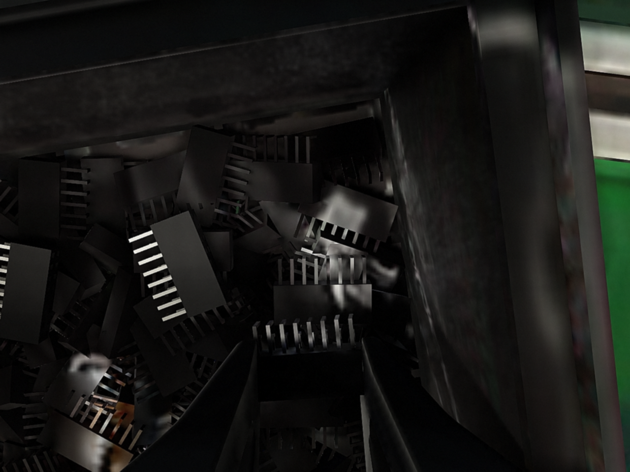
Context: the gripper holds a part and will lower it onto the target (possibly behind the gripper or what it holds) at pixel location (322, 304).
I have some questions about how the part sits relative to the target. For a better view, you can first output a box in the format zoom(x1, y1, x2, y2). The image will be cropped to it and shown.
zoom(220, 230, 450, 460)
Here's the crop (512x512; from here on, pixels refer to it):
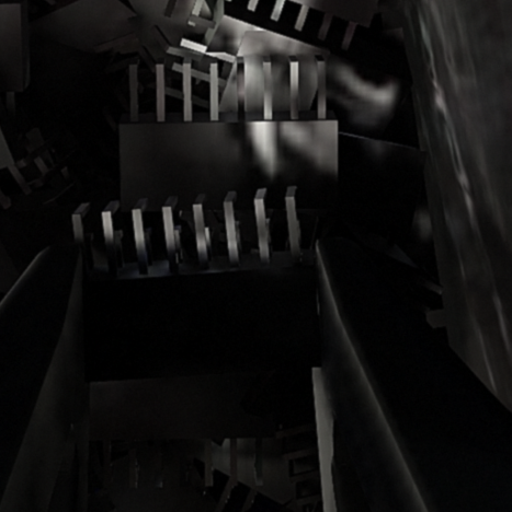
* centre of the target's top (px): (229, 166)
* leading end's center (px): (196, 275)
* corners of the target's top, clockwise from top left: (118, 123), (338, 119), (339, 209), (120, 212)
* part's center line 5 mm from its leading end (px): (189, 292)
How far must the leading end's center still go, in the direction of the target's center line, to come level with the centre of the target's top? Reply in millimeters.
Unclear when looking along the axis: roughly 5 to 19 mm. A look from the side would help.
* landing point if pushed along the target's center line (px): (198, 230)
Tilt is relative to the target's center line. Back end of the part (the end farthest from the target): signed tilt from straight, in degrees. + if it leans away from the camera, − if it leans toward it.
-2°
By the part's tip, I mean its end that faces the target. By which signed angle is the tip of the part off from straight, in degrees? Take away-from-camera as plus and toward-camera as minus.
+2°
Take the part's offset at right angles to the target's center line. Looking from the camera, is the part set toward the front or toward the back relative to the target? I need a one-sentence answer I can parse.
It is set toward the back.
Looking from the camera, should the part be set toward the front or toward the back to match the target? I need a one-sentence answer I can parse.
It should be set toward the front.
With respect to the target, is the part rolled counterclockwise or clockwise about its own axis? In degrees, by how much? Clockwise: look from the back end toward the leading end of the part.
5 deg counterclockwise
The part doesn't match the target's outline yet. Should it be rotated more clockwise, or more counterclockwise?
It should be rotated more clockwise.
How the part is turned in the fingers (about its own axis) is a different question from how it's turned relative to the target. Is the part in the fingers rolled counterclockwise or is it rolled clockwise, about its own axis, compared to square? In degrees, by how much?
5 deg counterclockwise
